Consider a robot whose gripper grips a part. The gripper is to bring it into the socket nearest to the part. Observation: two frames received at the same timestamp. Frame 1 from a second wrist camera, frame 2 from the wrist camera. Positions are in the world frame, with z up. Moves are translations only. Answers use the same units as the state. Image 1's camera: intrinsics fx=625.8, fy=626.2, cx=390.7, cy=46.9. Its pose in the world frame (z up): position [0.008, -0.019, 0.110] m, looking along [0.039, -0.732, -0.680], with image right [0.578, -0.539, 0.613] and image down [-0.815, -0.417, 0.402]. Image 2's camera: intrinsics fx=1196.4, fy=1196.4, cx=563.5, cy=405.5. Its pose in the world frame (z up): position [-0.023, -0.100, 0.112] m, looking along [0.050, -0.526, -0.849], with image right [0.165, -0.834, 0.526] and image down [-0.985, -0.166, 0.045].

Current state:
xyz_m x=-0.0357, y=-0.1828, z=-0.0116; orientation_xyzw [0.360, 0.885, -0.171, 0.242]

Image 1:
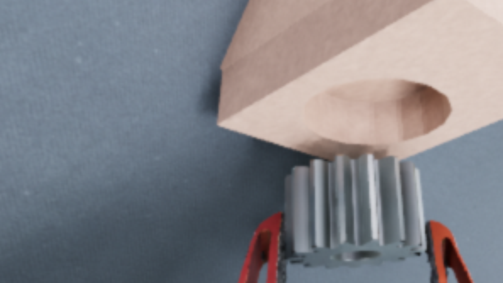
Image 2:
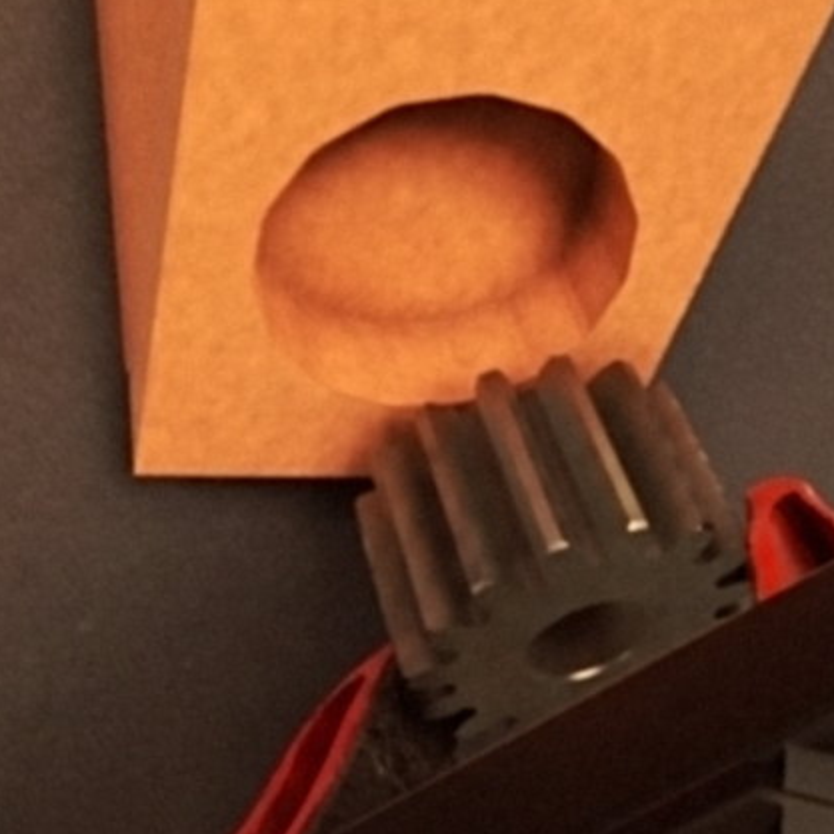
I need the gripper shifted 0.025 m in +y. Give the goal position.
x=-0.0357, y=-0.1578, z=-0.0116

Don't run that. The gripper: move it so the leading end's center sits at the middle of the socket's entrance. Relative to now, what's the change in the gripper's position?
x=0.0214, y=0.0194, z=0.0103
